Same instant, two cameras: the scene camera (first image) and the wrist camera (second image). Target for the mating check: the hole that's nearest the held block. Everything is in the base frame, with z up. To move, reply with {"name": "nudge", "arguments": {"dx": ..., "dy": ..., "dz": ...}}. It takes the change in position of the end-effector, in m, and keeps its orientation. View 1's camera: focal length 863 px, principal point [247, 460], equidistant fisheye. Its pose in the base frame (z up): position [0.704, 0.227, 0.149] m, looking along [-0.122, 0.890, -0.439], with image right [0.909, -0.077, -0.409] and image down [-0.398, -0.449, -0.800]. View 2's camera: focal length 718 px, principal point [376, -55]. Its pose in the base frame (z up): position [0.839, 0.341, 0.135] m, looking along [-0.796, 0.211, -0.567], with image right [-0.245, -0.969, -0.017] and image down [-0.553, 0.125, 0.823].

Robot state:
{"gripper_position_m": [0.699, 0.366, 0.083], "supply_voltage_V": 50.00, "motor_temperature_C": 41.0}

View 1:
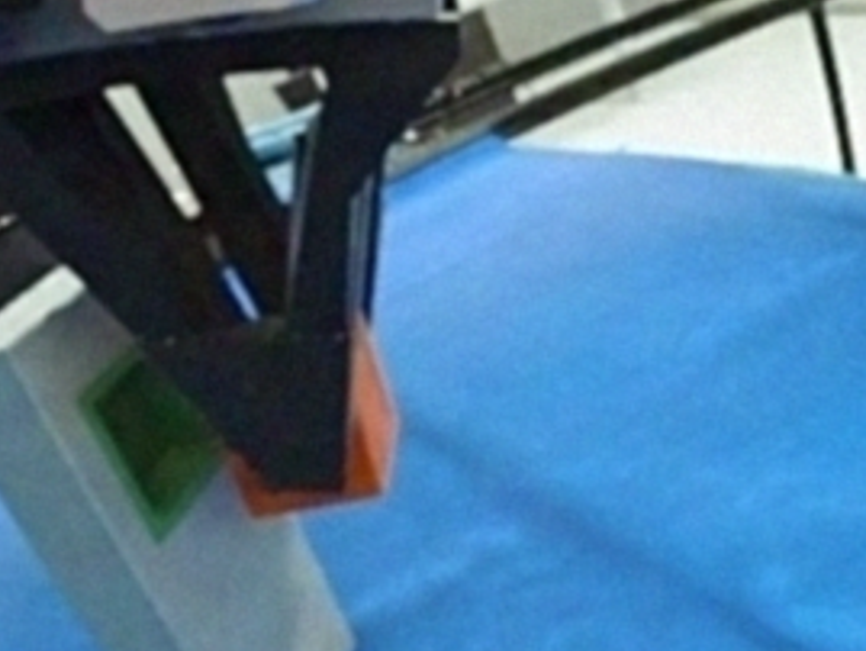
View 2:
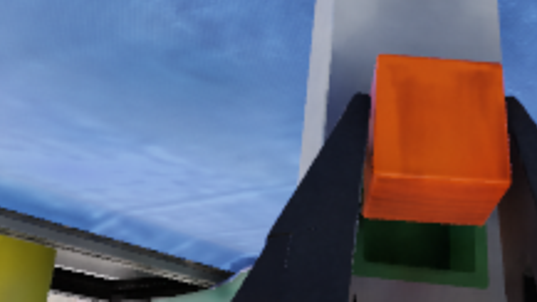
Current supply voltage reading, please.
50.00 V
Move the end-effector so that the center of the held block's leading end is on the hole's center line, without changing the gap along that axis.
{"name": "nudge", "arguments": {"dx": -0.002, "dy": -0.004, "dz": 0.005}}
